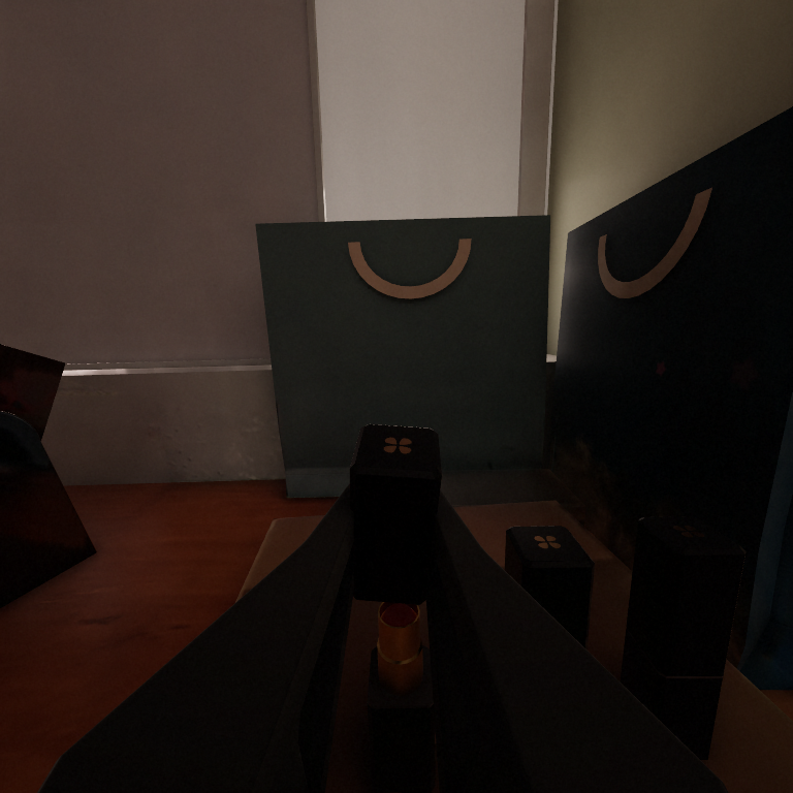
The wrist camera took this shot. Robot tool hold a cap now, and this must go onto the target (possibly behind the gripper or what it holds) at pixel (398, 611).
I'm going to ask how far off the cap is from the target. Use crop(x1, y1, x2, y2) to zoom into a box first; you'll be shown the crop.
crop(230, 410, 540, 720)
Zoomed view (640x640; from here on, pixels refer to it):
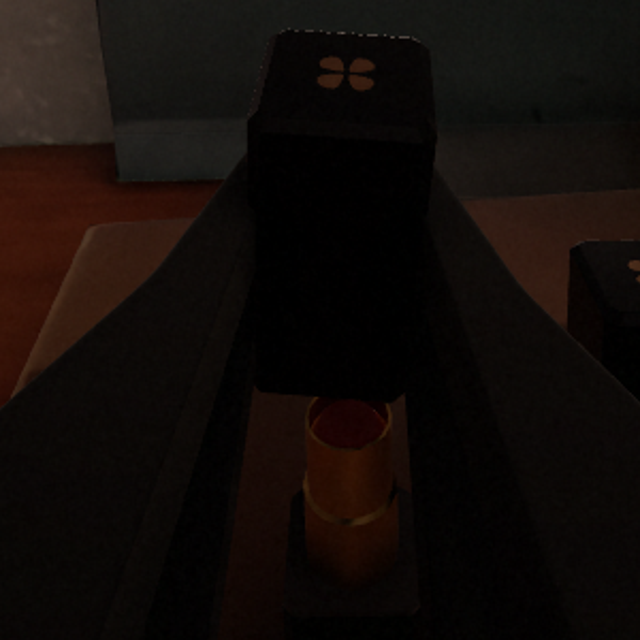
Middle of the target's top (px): (348, 415)
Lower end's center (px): (331, 329)
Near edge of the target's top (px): (349, 451)
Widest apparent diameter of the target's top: 87 px
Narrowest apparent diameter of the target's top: 67 px
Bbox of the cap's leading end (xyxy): [247, 266, 405, 403]
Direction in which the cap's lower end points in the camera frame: [-0.05, 0.89, 0.44]
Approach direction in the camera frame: [0.03, 0.98, 0.20]
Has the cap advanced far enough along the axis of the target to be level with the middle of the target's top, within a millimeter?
No
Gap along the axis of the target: 17 mm
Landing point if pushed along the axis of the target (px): (335, 432)
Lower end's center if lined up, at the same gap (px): (345, 314)
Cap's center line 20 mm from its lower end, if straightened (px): (327, 200)
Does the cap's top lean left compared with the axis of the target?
No
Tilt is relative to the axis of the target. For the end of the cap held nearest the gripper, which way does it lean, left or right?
right
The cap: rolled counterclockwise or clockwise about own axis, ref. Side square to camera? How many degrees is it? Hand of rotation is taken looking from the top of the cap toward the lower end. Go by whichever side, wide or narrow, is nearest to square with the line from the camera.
1 deg clockwise
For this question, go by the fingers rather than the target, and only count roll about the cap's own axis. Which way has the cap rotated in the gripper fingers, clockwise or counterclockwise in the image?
Clockwise
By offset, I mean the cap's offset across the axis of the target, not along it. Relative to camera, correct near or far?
Far
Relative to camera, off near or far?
Near
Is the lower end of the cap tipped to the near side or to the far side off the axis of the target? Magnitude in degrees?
15 deg to the far side
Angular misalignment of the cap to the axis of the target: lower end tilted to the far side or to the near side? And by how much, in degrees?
15 deg to the far side
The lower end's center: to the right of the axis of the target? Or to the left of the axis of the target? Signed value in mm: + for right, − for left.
-2
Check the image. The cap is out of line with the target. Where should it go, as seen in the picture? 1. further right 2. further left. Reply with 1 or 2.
1
